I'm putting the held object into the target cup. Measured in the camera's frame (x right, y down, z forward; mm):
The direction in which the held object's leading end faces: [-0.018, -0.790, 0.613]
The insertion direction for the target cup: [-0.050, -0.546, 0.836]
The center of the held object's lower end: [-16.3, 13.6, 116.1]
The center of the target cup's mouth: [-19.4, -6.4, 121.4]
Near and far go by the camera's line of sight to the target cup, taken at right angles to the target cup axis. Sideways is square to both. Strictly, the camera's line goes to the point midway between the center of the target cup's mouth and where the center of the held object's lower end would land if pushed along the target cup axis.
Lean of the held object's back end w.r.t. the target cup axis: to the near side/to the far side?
Far side
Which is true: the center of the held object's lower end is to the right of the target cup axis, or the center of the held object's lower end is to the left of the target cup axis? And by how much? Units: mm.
4.8 mm right
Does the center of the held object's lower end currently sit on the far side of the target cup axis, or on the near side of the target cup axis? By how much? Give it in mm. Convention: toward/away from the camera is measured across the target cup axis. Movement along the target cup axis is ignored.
13.2 mm to the far side
